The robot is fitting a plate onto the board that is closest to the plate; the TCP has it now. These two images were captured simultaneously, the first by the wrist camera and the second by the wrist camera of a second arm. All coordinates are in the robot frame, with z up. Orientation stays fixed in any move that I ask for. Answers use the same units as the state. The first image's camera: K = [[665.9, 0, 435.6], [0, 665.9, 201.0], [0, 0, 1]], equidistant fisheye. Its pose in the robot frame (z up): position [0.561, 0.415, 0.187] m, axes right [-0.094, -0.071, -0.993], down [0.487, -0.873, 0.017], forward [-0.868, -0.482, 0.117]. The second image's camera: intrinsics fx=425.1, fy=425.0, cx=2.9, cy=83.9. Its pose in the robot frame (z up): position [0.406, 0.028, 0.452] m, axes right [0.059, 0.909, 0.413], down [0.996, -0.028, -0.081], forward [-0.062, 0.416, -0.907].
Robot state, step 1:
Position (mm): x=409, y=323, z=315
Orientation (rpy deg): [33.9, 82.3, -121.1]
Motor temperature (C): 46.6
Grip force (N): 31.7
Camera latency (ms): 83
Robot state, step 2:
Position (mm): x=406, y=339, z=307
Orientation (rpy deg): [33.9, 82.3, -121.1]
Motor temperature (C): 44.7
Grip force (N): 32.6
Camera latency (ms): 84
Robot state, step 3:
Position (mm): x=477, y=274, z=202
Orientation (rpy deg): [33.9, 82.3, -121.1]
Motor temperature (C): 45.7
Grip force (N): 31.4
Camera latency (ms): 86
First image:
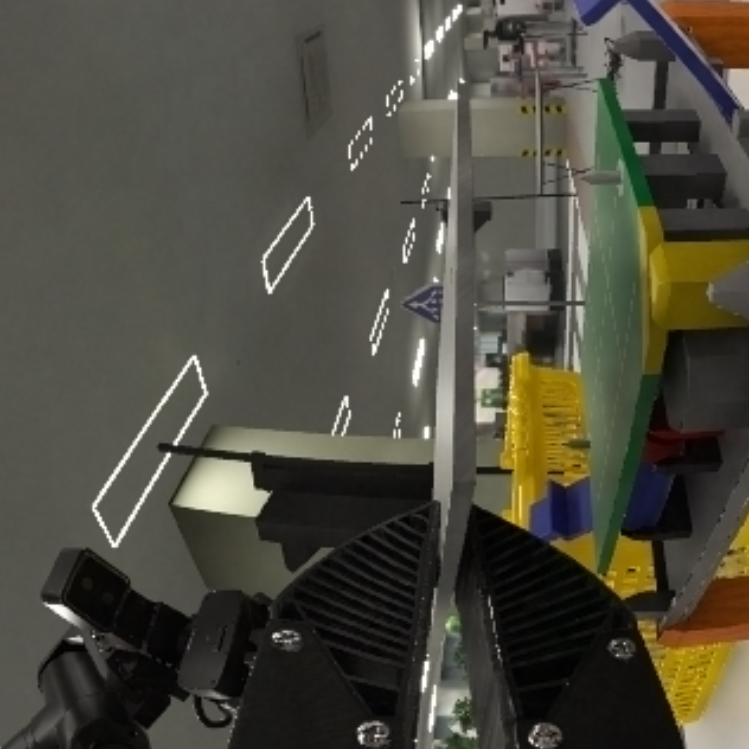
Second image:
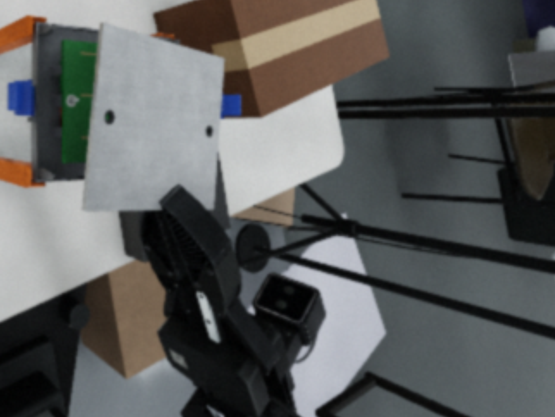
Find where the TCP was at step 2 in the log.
x=406, y=339, z=307
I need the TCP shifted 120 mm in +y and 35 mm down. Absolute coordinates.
x=477, y=394, z=167
